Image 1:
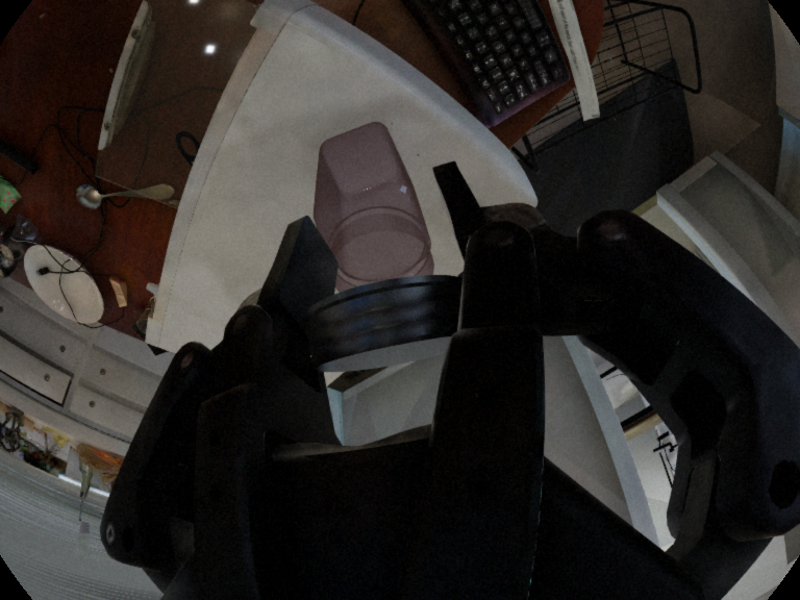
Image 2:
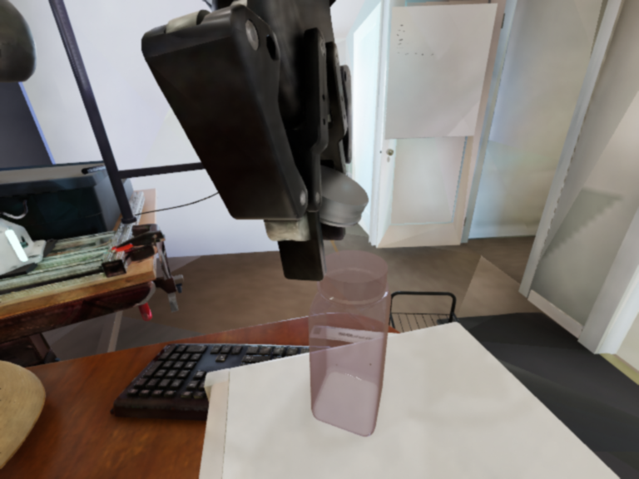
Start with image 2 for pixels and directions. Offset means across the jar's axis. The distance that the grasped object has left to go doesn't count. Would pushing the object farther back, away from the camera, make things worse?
Yes
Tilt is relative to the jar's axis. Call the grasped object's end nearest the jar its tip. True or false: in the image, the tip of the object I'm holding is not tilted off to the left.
False
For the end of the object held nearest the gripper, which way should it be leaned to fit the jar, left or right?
left
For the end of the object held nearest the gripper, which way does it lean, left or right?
right
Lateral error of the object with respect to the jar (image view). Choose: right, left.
Left
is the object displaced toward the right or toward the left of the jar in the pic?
toward the left
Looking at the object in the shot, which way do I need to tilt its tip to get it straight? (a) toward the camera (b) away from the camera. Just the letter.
a
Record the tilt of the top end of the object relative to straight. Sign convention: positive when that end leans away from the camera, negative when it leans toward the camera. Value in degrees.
-11°
